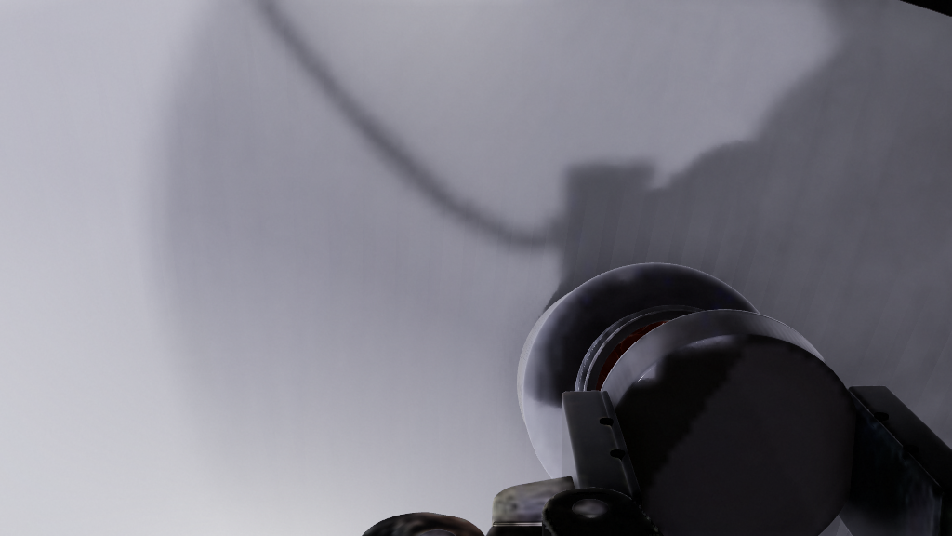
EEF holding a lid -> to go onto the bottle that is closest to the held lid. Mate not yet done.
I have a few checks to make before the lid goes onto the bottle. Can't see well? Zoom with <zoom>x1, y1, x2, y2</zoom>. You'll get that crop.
<zoom>470, 86, 920, 536</zoom>
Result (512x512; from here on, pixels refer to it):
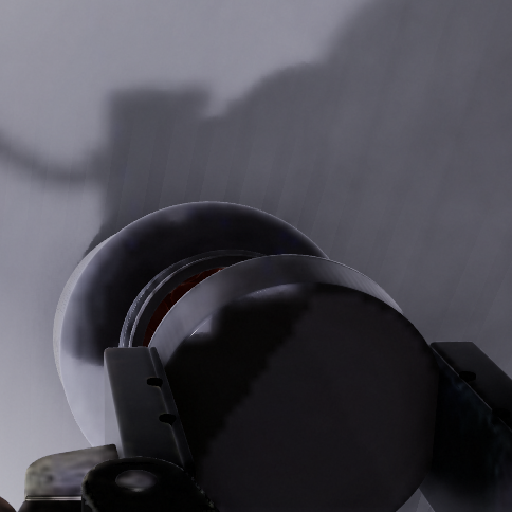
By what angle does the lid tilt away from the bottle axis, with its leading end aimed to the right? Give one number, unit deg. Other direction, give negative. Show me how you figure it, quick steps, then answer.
Leading end at (279, 387)
10 mm back along its center line: (296, 418)
If it were straight, that would be at (295, 393)
The difference has a component of 1.6 px to the right
At about 7.52 px/mm, that's 1.6 / 7.52 = 0.2 mm
Its rear end leans asin(0.2 / 10) = 1° that way, so its leading end points to the left
=> -1
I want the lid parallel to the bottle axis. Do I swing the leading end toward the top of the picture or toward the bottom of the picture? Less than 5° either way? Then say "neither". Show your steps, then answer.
Leading end at (279, 387)
10 mm back along its center line: (296, 418)
If it were straight, that would be at (295, 393)
The difference has a component of 25.7 px toward the bottom of the picture
At about 7.56 px/mm, that's 25.7 / 7.56 = 3.4 mm
Its rear end leans asin(3.4 / 10) = 20° that way, so its leading end points toward the top of the picture
=> down
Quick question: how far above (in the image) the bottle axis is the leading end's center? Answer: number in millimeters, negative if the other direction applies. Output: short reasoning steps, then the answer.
Leading end at (279, 387), bottle at (236, 361)
Gap along the axis ≈ 25.7 mm
Pushed straight on, it lands at (245, 374)
Its miss has a component of 13.0 px toward the bottom of the picture
Scale that way ≈ 6.16 px/mm
Offset = 13.0 / 6.16 = 2.1 mm
=> -2.1
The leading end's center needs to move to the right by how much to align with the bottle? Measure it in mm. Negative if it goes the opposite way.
-1.5
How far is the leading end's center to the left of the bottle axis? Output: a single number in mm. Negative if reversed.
-1.5
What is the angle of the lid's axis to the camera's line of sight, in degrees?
28°
